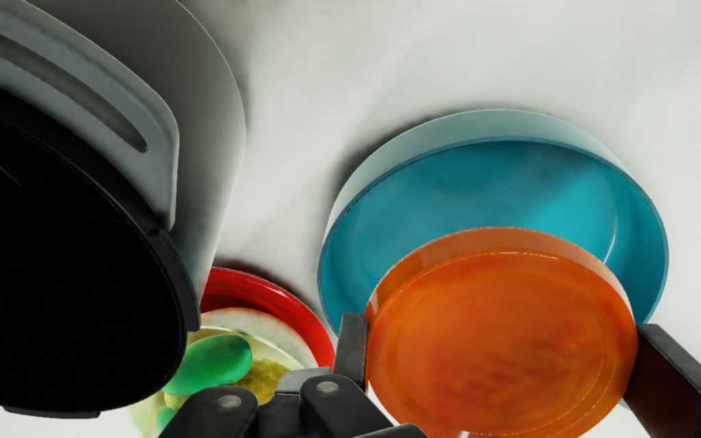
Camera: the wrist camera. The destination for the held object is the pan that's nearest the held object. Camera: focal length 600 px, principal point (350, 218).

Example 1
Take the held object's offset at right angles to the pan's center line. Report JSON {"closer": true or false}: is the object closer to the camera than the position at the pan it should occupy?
{"closer": true}

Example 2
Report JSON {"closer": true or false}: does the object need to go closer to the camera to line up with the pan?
{"closer": false}

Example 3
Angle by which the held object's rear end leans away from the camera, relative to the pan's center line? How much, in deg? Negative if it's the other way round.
-4

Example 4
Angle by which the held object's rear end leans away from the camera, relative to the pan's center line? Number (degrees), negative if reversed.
-4
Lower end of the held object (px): (490, 336)
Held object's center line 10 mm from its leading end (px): (496, 362)
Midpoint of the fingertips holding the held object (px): (490, 341)
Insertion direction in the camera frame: [0.07, -0.56, 0.83]
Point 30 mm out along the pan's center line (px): (497, 354)
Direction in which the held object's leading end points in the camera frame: [0.05, -0.49, 0.87]
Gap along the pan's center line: 37 mm
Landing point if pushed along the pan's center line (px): (476, 254)
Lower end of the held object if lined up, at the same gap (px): (501, 372)
